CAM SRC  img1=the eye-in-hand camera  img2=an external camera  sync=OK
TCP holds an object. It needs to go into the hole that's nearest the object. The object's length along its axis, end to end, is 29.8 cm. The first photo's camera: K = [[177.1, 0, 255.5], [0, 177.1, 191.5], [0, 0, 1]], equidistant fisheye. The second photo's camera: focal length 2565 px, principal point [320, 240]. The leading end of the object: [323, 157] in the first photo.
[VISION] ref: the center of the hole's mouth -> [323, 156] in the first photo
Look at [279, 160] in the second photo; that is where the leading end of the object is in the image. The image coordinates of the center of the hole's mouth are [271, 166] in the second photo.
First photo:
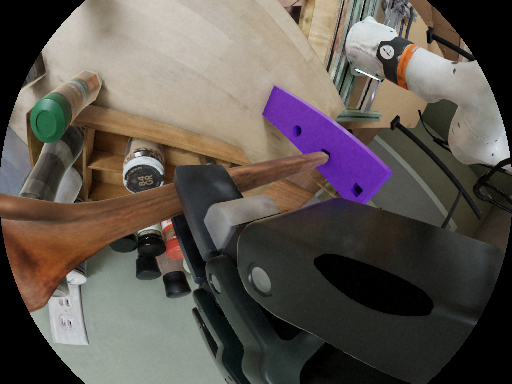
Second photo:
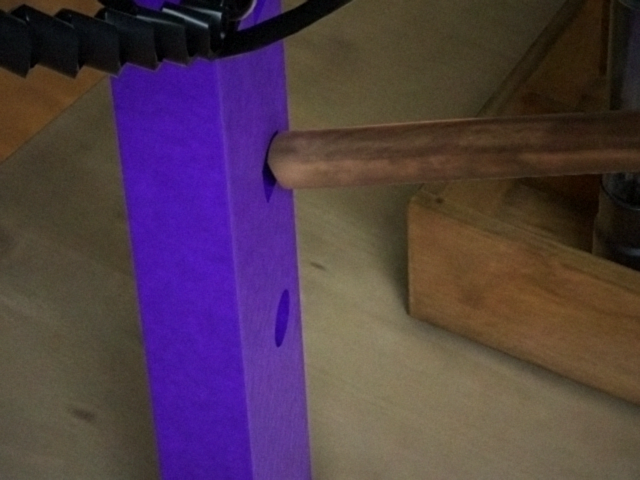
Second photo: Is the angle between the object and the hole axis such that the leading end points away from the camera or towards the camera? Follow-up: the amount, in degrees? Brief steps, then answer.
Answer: If it were straight, the object would be seen about 78° from end-on
It's seen about 62° from end-on
Its back end leans 78 - 62 = 16° towards the camera, so its leading end points away from the camera
So: away, 16°

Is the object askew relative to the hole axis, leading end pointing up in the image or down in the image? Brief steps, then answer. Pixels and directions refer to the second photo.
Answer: Leading end at [279, 160]
50 mm back along its center line: [451, 153]
If it were straight, that would be at [464, 185]
The difference has a component of 29.9 px up in the image
At about 3.87 px/mm, that's 29.9 / 3.87 = 7.7 mm
Its back end leans asin(7.7 / 50) = 9° that way, so its leading end points down in the image
So: down

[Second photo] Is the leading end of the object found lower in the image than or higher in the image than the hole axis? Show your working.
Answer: Leading end at [279, 160], hole at [271, 166]
Gap along the axis ≈ 2.0 mm
Pushed straight in, it lands at [272, 159]
Its miss has a component of 7.0 px up in the image
Scale that way ≈ 3.78 px/mm
Offset = 7.0 / 3.78 = 1.9 mm
So: higher
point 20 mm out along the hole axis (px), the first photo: [313, 155]
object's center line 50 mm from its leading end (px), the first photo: [307, 161]
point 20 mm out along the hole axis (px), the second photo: [344, 176]
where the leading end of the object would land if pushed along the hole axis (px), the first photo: [324, 157]
